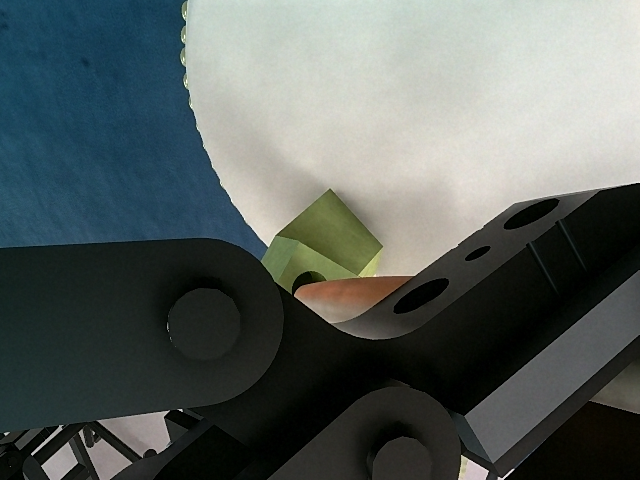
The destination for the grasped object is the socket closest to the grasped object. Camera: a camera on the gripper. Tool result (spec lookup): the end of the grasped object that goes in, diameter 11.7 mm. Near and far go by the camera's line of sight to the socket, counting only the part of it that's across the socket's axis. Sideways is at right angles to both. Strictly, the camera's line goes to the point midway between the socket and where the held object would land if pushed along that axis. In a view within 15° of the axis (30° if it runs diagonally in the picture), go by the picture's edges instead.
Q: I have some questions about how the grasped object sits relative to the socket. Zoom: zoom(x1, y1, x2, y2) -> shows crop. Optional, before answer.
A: zoom(250, 250, 370, 370)
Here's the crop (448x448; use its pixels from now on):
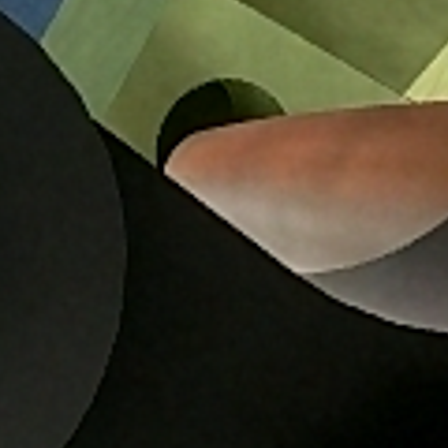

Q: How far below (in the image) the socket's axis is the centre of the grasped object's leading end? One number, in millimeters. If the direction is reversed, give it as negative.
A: +3.2

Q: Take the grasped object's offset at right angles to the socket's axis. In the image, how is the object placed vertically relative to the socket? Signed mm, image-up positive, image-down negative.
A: -3.2 mm

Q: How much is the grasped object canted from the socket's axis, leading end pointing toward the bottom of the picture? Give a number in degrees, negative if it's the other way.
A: +6

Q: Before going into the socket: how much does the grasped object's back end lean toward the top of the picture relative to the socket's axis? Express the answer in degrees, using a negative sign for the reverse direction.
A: +6

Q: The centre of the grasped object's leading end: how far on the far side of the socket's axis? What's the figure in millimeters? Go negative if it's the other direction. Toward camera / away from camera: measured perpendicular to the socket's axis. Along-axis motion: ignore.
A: -0.8
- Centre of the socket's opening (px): (225, 150)
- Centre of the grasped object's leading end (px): (208, 183)
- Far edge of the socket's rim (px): (285, 181)
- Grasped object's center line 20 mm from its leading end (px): (288, 194)
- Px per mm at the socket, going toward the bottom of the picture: 11.6
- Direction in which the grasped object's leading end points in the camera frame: [-0.33, 0.05, 0.94]
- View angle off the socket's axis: 19 degrees
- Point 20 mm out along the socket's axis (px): (300, 186)
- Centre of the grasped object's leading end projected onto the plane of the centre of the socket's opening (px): (201, 179)
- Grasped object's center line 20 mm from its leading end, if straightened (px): (282, 223)
